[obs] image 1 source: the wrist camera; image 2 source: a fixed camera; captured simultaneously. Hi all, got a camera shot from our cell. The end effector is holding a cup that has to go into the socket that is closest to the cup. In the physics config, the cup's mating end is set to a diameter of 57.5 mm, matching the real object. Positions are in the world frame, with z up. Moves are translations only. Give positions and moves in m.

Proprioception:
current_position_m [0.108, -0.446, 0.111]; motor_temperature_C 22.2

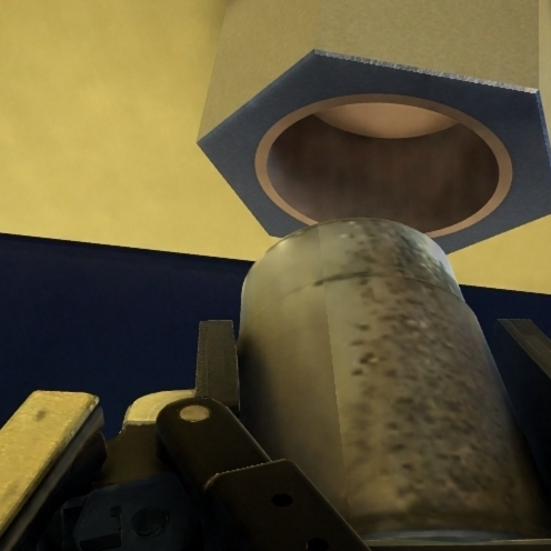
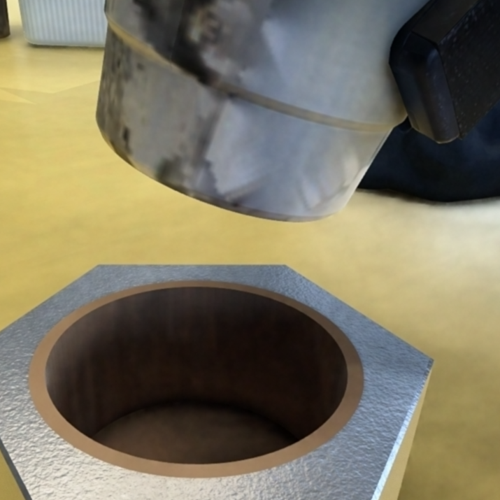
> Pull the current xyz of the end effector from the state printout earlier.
[0.108, -0.446, 0.111]

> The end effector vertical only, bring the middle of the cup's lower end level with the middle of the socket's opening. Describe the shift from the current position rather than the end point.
[0.000, 0.000, -0.038]
